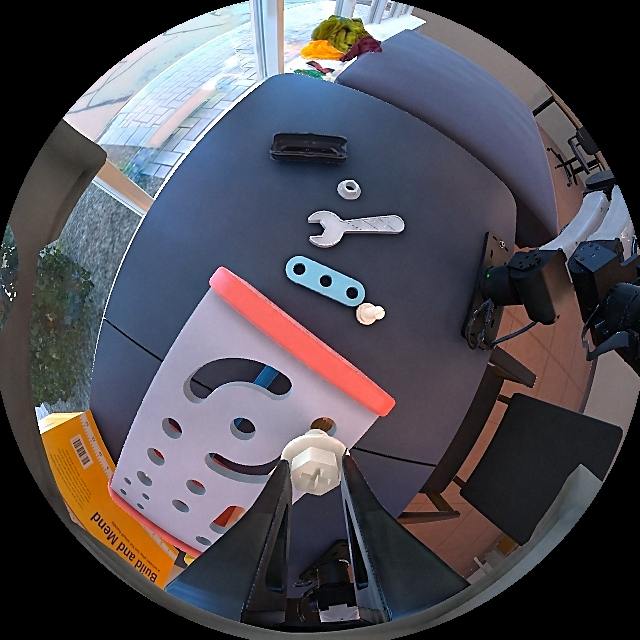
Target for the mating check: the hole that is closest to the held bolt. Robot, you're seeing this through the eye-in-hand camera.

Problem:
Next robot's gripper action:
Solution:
Swing the held bolt's back end 5° to the right, pivoting on its leading end. Move the held bolt 5.3 mm to the right and 3.6 mm nearer to the camera. Then push it straight in.
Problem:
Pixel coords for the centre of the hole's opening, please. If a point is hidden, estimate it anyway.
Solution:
(323, 429)
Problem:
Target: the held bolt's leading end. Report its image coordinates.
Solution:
(315, 437)
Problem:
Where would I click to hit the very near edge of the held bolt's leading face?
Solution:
(313, 428)
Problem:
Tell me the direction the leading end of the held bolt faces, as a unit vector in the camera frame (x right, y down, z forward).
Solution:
[-0.01, -0.01, 1.00]
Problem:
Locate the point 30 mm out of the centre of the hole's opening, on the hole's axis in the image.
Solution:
(330, 457)
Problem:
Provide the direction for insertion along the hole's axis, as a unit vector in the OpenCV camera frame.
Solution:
[-0.10, 0.00, 1.00]
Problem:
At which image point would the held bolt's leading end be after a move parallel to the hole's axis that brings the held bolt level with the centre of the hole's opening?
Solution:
(315, 435)
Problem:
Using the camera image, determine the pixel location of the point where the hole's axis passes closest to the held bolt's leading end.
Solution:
(323, 430)
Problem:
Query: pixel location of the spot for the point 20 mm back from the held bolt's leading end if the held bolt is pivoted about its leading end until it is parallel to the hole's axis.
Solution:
(318, 456)
